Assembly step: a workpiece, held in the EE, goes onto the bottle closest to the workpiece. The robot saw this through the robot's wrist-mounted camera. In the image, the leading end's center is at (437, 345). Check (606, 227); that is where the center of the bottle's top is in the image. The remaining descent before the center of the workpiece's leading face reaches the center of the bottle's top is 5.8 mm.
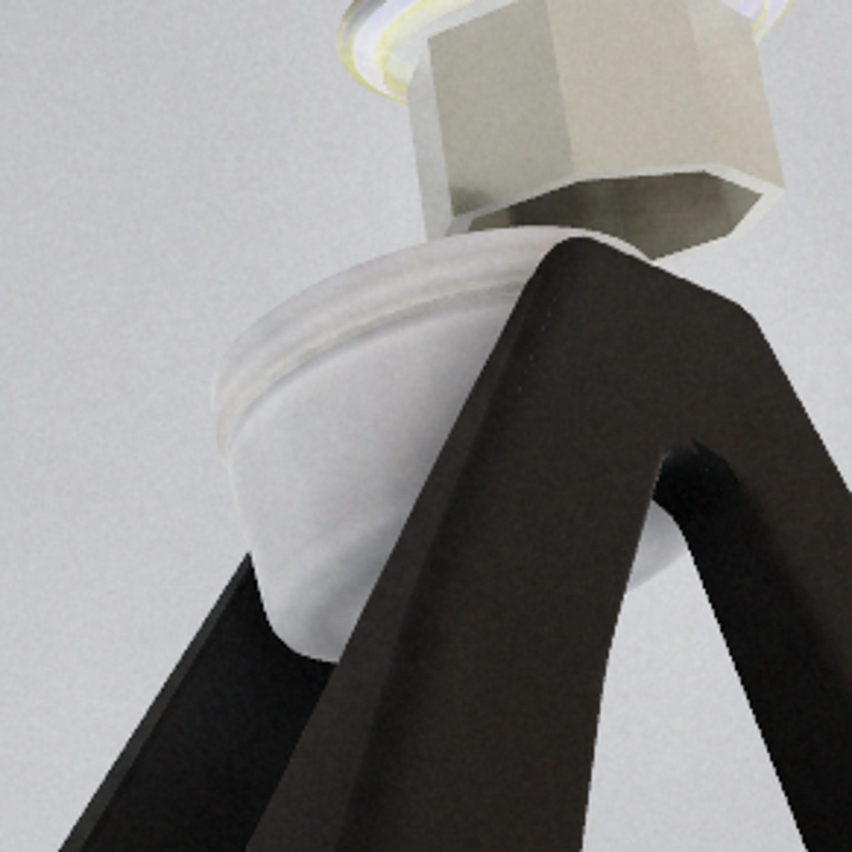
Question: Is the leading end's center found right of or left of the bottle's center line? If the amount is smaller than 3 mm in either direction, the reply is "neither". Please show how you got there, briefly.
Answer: Leading end at (437, 345), bottle at (606, 227)
Gap along the axis ≈ 5.8 mm
Pushed straight on, it lands at (426, 260)
Its miss has a component of 183.2 px left
Scale that way ≈ 15.16 px/mm
Offset = 183.2 / 15.16 = 12.1 mm
So: left
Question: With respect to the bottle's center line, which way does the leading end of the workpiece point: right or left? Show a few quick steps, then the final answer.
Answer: Leading end at (437, 345)
10 mm back along its center line: (476, 488)
If it were straight, that would be at (458, 499)
The difference has a component of 20.1 px right
At about 15.96 px/mm, that's 20.1 / 15.96 = 1.3 mm
Its rear end leans asin(1.3 / 10) = 7° that way, so its leading end points left
So: left
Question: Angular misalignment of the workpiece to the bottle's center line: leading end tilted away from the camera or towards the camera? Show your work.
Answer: If it were straight, the workpiece would be seen about 75° from end-on
It's seen about 66° from end-on
Its rear end leans 75 - 66 = 9° towards the camera, so its leading end points away from the camera
So: away
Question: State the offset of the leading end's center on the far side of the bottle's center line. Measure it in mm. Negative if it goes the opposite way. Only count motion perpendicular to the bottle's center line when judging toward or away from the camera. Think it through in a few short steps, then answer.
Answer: Leading end at (437, 345), bottle at (606, 227)
Gap along the axis ≈ 5.8 mm
Pushed straight on, it lands at (426, 260)
Its miss has a component of 3.6 px away from the camera
Scale that way ≈ 4.53 px/mm
Offset = 3.6 / 4.53 = 0.8 mm
So: 0.8
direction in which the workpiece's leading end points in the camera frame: [-0.27, -0.79, 0.54]
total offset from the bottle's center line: 12.1 mm
